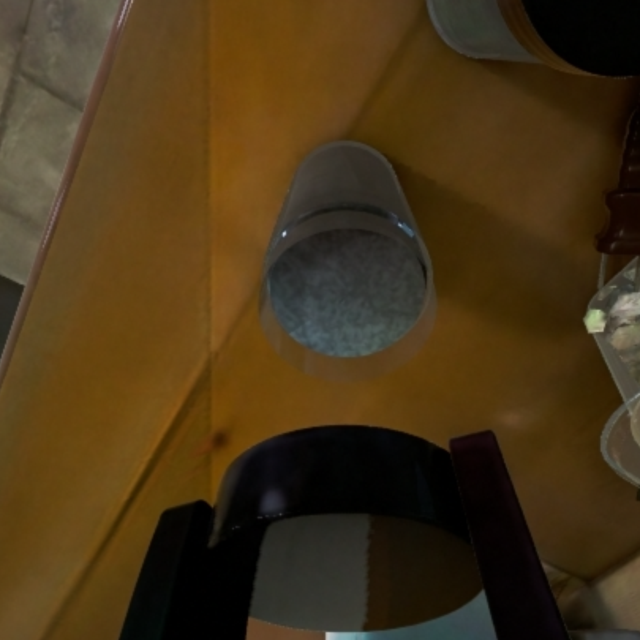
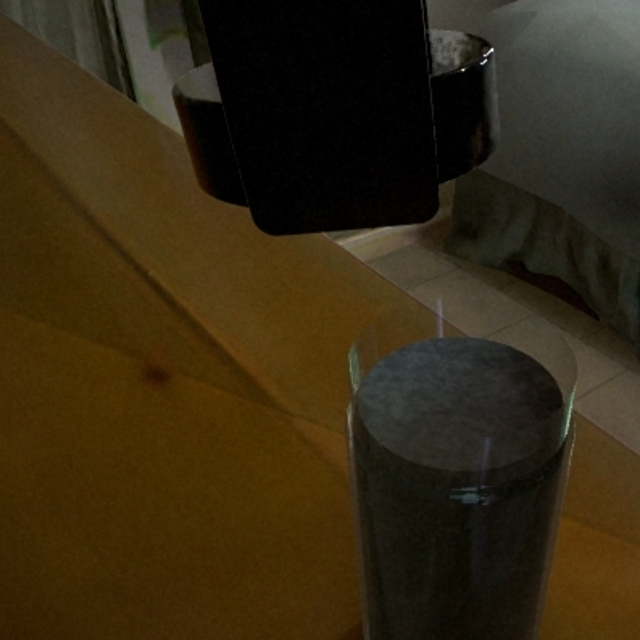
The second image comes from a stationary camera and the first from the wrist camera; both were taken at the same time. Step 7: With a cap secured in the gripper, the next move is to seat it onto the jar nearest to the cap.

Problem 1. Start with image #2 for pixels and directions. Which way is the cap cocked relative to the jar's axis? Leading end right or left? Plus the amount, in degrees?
right, 7°
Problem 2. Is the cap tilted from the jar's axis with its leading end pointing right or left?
right
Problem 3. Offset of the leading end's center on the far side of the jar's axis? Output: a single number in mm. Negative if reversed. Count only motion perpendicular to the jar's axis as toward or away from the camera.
+7.2
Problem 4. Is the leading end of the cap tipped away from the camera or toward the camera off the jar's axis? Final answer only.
toward
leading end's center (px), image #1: (347, 502)
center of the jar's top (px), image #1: (347, 294)
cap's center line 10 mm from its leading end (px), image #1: (346, 563)
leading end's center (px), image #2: (350, 152)
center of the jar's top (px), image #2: (460, 396)
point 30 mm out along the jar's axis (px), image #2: (467, 247)
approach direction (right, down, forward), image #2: [-0.02, 0.78, 0.62]
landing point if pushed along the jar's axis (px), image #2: (364, 372)
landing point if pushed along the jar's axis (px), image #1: (345, 359)
